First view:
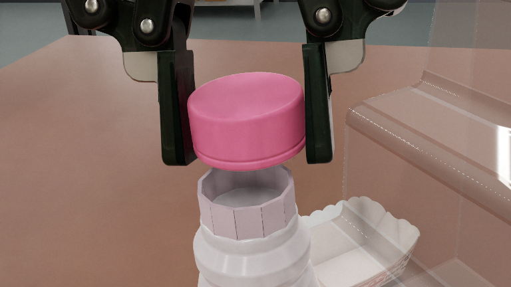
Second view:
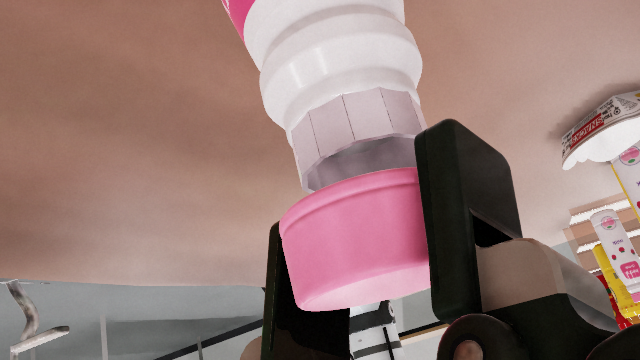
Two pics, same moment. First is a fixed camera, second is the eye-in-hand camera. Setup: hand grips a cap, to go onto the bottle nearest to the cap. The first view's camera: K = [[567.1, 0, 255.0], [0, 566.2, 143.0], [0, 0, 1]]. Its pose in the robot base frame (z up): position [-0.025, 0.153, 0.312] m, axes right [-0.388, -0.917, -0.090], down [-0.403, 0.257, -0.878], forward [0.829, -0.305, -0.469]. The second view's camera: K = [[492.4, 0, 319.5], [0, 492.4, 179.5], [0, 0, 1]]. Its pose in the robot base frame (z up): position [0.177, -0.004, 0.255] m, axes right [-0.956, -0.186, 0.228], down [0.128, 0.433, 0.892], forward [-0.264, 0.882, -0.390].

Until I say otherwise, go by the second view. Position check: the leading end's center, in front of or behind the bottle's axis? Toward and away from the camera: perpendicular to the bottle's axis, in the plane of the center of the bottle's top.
in front
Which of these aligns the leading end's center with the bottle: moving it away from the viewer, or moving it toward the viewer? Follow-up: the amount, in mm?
7 mm away
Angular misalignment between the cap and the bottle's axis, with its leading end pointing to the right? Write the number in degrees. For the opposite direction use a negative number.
1
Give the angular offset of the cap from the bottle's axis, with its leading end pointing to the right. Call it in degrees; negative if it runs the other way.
1
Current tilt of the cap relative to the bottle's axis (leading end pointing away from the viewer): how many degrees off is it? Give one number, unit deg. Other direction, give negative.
-1
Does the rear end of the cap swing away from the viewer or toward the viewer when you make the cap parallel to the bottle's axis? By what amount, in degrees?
1° toward
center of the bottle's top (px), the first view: [245, 181]
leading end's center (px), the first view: [250, 142]
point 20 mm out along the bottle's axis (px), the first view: [239, 130]
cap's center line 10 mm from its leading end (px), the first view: [247, 117]
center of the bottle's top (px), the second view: [367, 169]
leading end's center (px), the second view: [364, 205]
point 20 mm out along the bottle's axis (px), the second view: [390, 245]
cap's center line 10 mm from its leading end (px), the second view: [376, 247]
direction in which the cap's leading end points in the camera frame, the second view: [-0.22, -0.90, 0.38]
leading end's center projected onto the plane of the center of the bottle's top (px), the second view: [351, 161]
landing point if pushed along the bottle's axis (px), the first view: [253, 170]
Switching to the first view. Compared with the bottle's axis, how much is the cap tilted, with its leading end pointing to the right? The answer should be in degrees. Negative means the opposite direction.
1
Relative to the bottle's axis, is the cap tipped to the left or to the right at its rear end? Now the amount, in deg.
1° left
